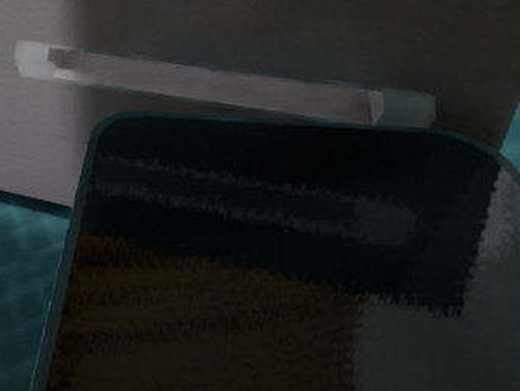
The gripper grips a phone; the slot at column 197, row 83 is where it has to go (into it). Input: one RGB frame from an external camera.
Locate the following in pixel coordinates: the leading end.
(274, 132)
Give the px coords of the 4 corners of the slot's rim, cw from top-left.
(45, 46), (388, 92), (379, 127), (48, 76)
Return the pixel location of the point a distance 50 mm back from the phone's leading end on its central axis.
(319, 331)
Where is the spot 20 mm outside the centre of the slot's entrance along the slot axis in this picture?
(185, 132)
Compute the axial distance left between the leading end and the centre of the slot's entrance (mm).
14.6 mm
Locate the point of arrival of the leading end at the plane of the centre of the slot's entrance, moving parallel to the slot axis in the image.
(276, 94)
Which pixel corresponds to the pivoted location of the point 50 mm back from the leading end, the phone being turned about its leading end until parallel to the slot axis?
(262, 331)
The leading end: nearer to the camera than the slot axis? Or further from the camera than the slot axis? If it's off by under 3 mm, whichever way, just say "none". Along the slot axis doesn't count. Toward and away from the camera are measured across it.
none
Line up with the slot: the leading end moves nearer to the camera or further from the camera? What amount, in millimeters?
further, 0.7 mm
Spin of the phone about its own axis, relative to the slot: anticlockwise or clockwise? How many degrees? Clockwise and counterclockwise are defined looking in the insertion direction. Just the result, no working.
anticlockwise, 1 deg
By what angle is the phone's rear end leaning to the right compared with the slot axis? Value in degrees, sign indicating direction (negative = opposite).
9
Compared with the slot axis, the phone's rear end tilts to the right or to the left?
right
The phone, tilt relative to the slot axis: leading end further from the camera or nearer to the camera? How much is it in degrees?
further, 4 deg
